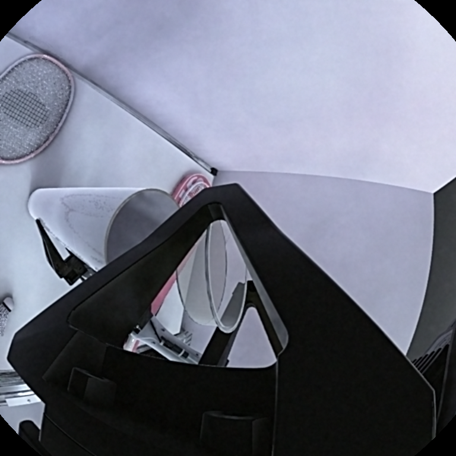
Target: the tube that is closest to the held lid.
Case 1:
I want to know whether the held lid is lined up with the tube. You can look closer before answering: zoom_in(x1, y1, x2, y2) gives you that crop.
zoom_in(70, 160, 310, 400)
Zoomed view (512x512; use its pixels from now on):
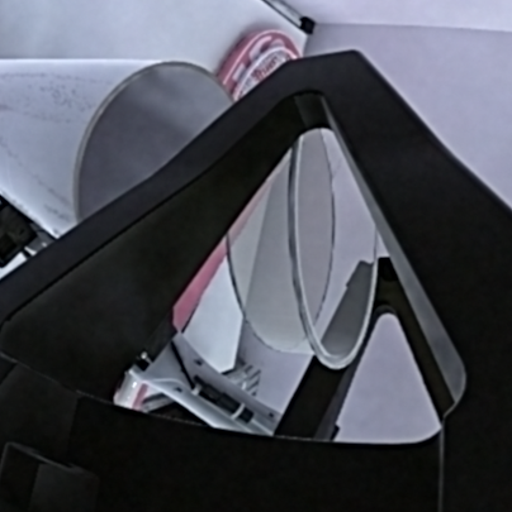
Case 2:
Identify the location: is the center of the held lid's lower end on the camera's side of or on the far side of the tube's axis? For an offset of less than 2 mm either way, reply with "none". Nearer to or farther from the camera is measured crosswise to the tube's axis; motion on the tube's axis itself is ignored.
none
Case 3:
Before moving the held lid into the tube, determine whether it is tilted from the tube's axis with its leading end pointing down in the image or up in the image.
Down
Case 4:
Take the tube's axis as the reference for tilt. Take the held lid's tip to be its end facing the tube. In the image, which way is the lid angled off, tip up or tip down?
Tip down
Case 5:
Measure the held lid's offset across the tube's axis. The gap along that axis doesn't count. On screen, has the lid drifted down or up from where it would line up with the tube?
Down
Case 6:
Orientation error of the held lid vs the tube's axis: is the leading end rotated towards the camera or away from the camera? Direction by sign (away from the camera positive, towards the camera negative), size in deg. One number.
-8
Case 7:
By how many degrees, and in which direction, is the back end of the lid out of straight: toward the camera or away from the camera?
8°, away from the camera
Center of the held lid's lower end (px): (293, 215)
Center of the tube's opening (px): (175, 178)
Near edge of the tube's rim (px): (84, 148)
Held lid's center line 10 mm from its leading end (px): (335, 215)
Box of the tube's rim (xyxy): [79, 67, 245, 282]
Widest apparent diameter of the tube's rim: 220 px
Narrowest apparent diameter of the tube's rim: 162 px
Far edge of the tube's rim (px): (240, 198)
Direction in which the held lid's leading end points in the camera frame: [-0.96, 0.06, 0.27]
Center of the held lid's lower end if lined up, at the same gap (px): (293, 212)
